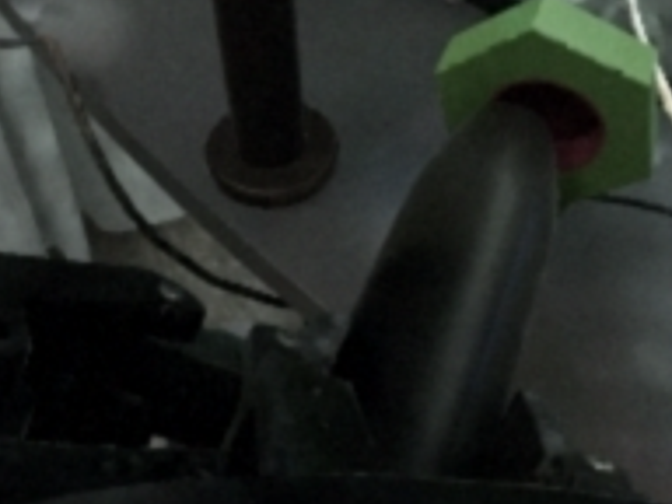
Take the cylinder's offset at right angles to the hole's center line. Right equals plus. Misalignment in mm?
-8 mm

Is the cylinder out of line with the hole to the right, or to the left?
left

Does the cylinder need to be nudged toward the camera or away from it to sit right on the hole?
Toward it

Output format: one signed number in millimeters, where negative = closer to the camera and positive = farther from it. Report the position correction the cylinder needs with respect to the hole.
-5
